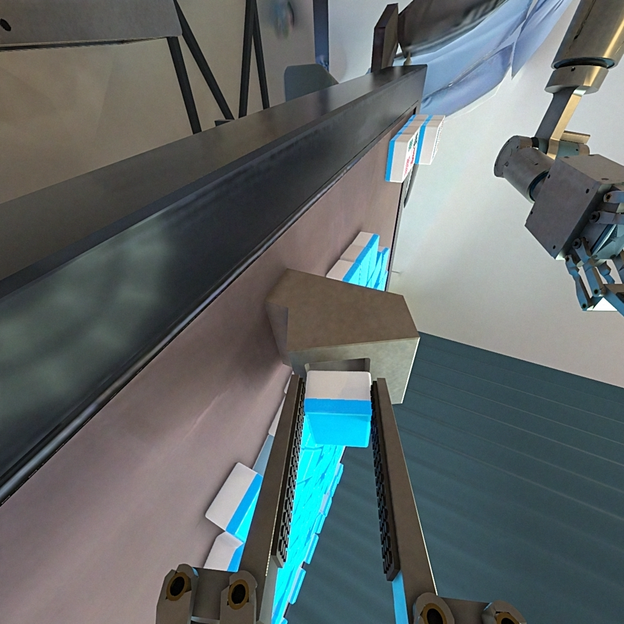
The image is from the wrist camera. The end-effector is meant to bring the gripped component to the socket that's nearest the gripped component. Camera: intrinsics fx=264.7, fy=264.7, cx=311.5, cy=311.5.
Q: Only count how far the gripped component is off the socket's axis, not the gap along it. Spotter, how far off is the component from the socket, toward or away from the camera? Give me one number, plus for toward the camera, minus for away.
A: -5.7 mm
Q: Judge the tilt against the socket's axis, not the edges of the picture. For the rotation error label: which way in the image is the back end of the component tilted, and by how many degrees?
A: Left, 6.8°
